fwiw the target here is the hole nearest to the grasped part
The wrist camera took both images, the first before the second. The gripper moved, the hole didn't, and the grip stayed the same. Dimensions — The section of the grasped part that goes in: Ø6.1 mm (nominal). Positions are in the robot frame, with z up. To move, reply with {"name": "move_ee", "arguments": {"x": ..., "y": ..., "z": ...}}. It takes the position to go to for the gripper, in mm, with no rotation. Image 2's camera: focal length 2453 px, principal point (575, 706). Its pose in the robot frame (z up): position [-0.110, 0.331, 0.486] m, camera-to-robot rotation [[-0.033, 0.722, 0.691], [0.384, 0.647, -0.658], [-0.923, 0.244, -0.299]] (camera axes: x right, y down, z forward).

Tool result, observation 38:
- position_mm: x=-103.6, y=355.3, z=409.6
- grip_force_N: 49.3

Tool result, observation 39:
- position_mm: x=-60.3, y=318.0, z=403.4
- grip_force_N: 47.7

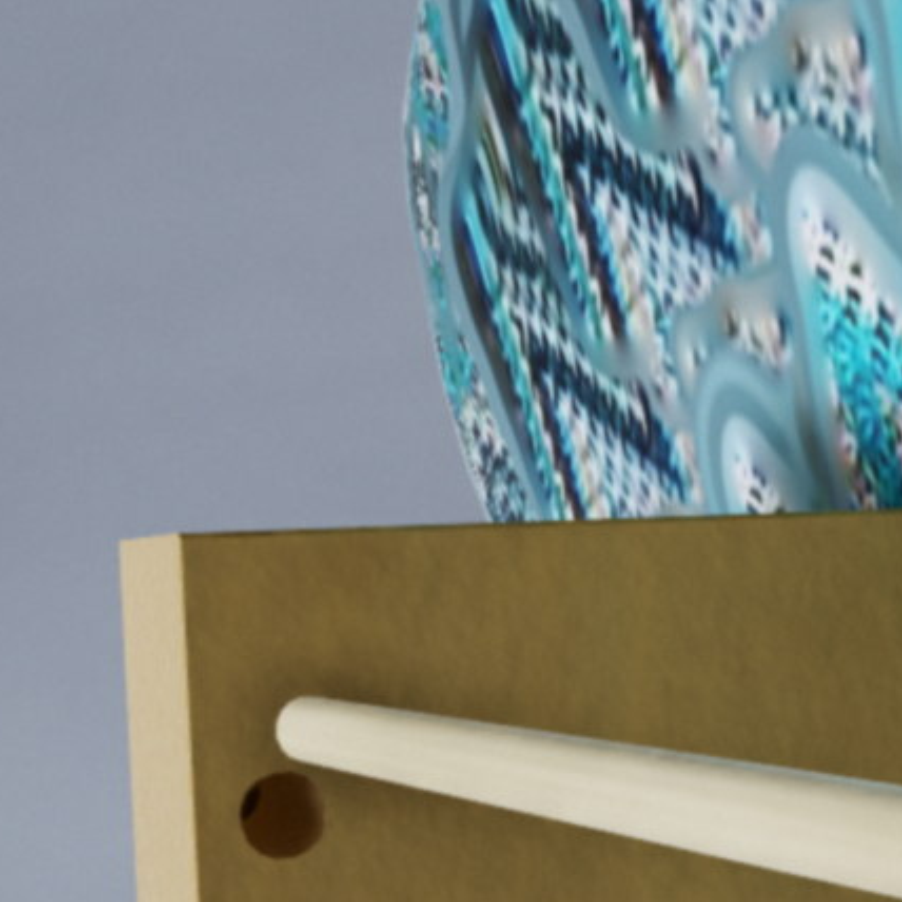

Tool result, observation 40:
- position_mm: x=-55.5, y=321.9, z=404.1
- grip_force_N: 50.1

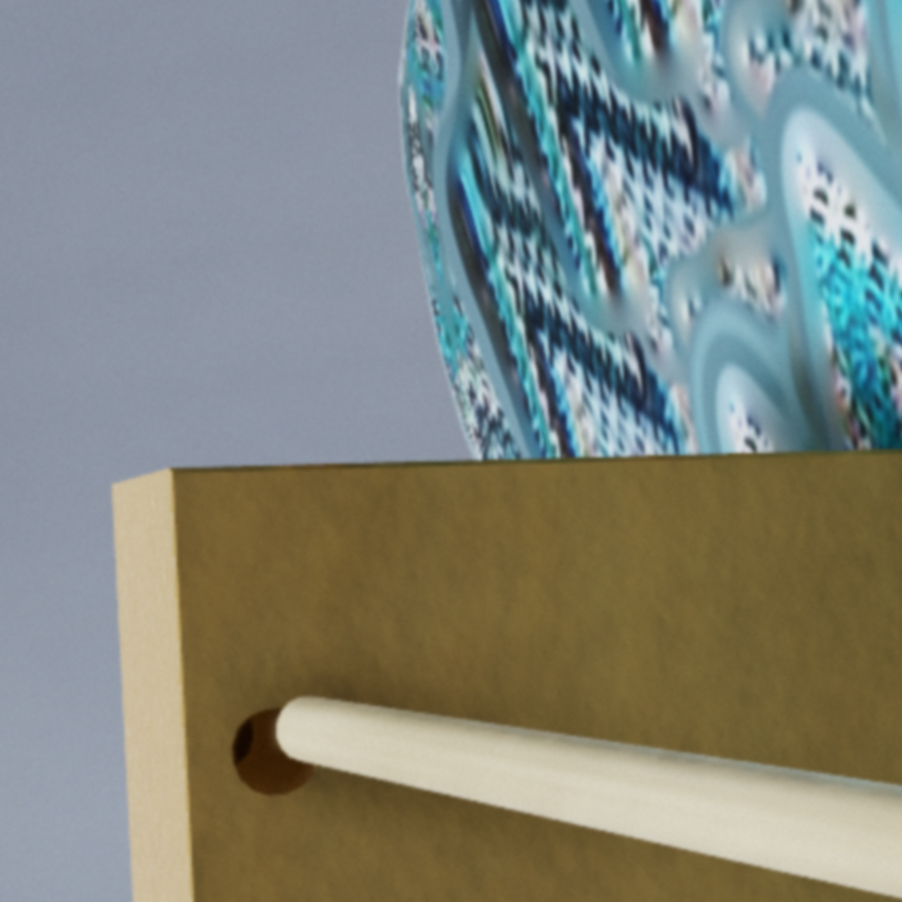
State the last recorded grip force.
50.1 N
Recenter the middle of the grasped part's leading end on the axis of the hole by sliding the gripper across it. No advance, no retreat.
{"name": "move_ee", "arguments": {"x": -53.5, "y": 323.6, "z": 405.2}}
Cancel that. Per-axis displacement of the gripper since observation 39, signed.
x=4.8, y=3.9, z=0.7
